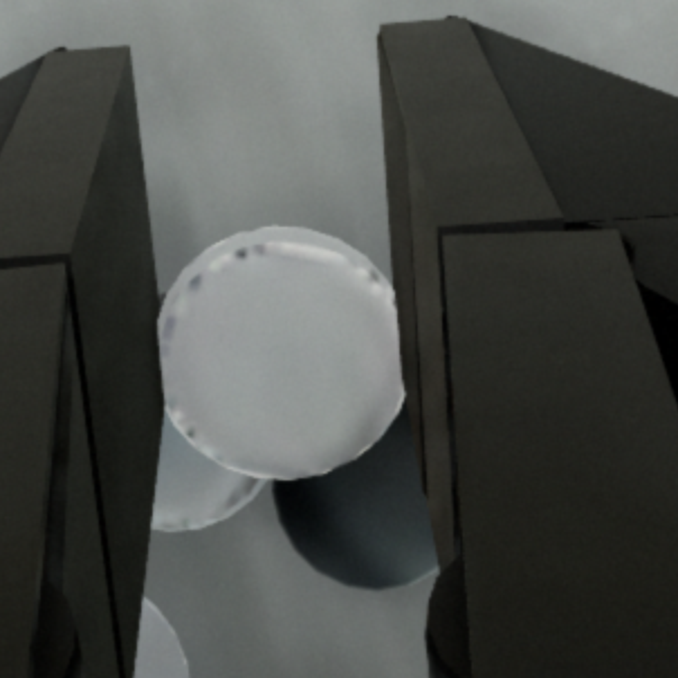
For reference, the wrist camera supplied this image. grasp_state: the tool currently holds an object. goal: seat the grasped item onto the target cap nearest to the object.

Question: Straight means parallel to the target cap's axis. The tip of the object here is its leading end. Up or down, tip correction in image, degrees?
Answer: Down 19°

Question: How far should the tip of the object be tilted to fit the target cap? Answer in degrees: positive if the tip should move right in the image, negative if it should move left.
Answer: +6°

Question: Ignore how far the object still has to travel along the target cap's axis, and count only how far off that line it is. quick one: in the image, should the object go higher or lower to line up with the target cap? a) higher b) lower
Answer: b

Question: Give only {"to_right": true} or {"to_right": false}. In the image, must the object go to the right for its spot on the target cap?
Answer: {"to_right": false}

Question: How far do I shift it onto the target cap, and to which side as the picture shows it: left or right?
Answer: 9.9 mm to the left

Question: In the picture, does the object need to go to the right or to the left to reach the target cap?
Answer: It needs to go to the left.
